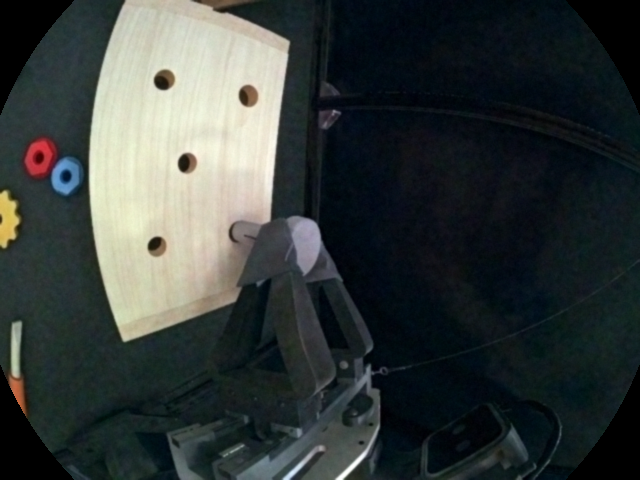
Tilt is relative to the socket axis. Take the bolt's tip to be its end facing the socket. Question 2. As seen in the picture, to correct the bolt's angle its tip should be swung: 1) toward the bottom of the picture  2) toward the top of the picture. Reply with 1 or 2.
2
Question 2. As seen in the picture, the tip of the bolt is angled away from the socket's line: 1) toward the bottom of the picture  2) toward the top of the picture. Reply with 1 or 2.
1
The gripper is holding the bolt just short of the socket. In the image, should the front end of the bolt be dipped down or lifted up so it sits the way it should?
up
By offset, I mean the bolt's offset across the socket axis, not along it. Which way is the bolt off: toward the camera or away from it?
Toward the camera, 1.7 mm.
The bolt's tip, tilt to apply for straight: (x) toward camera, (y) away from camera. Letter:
y
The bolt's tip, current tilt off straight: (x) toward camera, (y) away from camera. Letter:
x
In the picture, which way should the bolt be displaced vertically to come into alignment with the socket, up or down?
Down
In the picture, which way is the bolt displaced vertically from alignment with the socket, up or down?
Up
